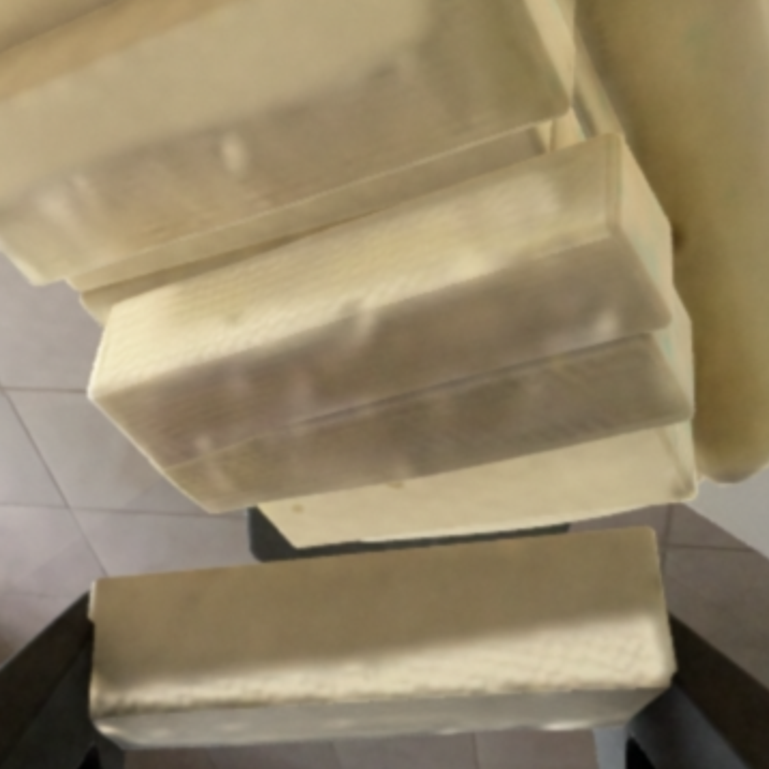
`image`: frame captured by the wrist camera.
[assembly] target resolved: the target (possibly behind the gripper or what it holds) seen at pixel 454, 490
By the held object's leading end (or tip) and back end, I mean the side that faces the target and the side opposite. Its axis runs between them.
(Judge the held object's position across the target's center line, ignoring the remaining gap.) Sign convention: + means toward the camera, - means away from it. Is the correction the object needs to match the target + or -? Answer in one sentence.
The correction is -.
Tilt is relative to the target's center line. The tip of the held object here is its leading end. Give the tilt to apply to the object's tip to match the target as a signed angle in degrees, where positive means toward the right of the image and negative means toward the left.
+9.7°
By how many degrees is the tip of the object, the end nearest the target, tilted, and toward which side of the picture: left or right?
9.7° to the left
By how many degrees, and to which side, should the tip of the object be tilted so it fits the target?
9.7° to the right
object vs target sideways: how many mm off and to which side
8 mm, left
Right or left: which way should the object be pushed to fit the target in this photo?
It should be pushed to the right.
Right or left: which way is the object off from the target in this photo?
It's off to the left.
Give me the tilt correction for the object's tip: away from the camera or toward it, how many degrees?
Away from the camera, 10.7°
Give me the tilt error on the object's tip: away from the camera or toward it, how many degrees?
Toward the camera, 10.7°
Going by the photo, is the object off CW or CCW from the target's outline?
It's off 13.7° CW.
